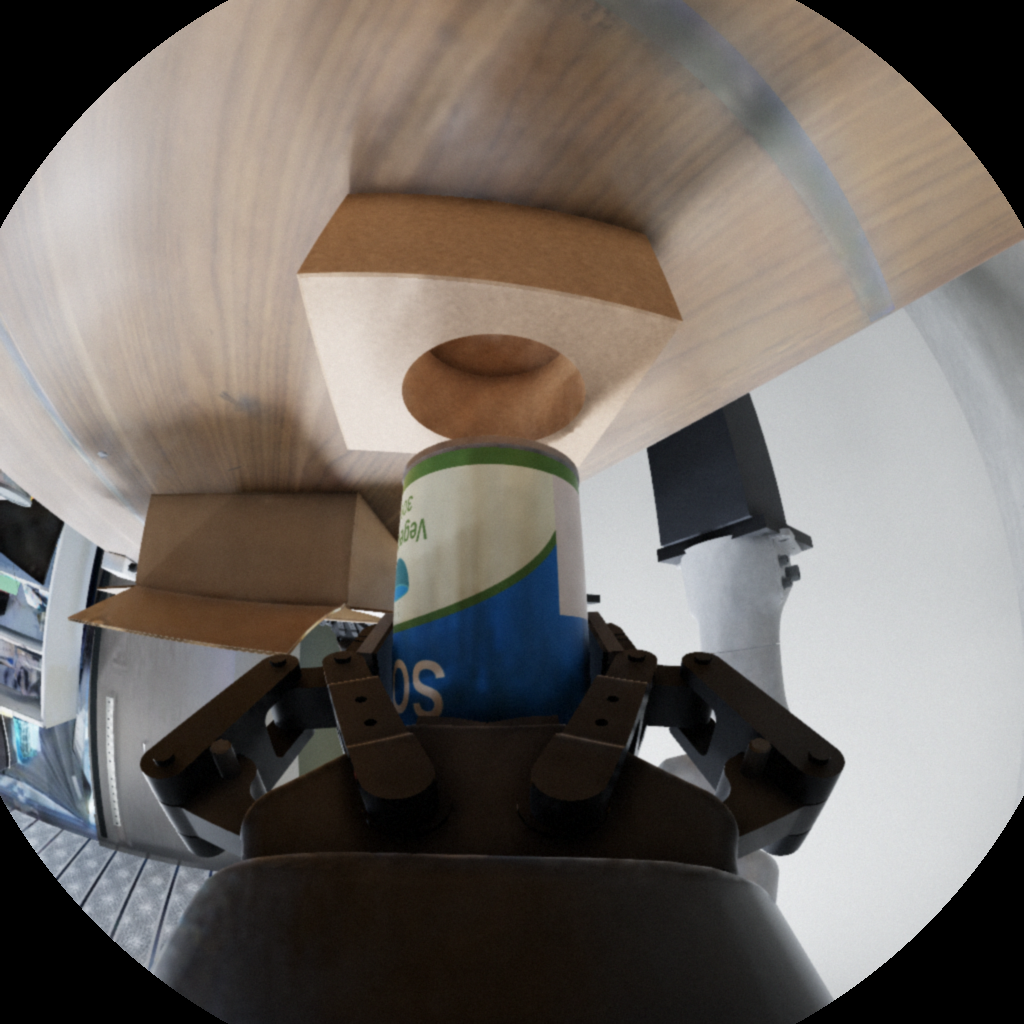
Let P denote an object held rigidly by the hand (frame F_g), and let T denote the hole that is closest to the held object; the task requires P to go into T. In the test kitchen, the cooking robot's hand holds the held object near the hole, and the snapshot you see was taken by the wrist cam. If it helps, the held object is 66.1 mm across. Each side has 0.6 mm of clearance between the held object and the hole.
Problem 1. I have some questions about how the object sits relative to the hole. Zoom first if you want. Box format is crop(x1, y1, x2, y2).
crop(240, 240, 830, 830)
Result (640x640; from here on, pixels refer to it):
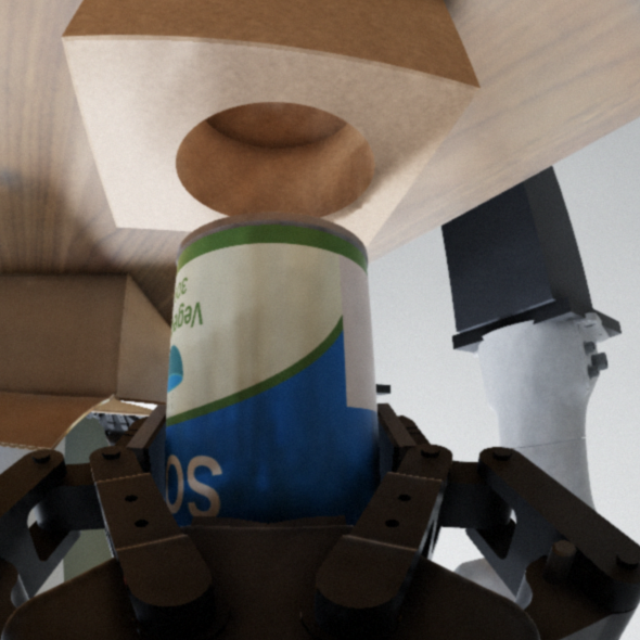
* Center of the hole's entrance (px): (274, 173)
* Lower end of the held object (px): (272, 262)
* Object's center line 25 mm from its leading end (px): (271, 331)
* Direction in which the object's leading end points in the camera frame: [-0.01, -0.93, 0.37]
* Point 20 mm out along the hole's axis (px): (273, 223)
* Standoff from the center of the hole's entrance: 25.0 mm
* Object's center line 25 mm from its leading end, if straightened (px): (271, 332)
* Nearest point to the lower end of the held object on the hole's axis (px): (273, 237)
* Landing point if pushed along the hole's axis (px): (273, 202)
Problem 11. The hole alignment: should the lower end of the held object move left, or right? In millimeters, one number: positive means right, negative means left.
0.2
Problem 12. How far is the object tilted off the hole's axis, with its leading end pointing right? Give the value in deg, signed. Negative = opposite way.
-0.6
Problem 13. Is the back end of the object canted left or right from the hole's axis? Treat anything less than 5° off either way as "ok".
ok
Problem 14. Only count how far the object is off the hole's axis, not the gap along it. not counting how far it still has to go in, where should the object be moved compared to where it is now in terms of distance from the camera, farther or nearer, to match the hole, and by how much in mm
nearer, 18.2 mm
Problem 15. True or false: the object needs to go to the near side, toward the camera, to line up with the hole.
True
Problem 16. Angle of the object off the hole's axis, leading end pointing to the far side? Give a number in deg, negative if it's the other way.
0.9
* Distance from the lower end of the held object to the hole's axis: 18.2 mm
